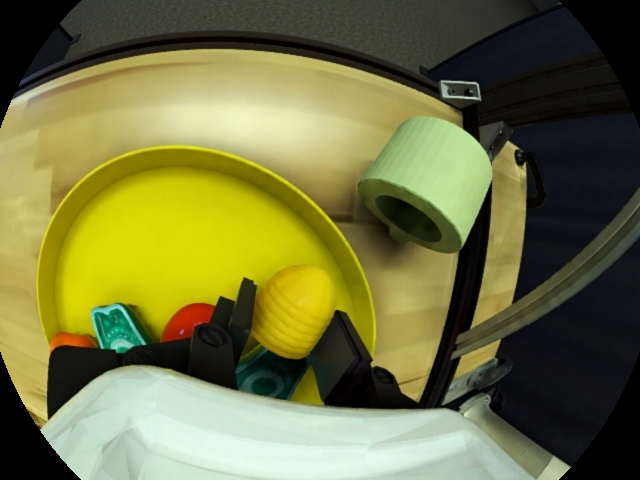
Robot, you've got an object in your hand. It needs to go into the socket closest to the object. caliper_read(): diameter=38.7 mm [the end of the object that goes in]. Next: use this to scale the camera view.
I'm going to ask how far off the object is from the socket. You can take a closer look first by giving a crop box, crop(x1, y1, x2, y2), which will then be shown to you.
crop(160, 100, 480, 420)
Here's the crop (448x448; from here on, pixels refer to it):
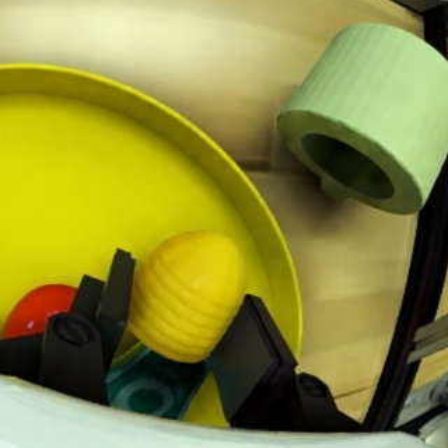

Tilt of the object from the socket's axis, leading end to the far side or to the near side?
Near side

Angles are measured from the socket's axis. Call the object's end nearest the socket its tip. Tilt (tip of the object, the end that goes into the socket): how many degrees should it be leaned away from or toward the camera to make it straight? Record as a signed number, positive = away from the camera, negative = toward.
9°

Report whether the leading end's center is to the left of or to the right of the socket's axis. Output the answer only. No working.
Left

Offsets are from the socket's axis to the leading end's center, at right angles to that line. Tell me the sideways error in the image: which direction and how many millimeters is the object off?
Left, 21.2 mm

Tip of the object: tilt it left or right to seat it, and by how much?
Left by 2°

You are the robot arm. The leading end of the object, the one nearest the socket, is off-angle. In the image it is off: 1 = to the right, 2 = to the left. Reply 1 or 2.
1
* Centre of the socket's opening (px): (346, 168)
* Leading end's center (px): (229, 236)
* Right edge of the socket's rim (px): (389, 198)
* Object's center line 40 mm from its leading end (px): (166, 319)
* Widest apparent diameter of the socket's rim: 108 px
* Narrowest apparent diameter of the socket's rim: 37 px
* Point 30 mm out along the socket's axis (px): (302, 238)

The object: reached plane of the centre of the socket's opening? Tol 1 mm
No
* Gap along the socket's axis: 43.8 mm
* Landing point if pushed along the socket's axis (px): (298, 134)
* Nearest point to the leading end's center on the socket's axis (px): (279, 271)
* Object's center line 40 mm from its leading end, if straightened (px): (164, 327)
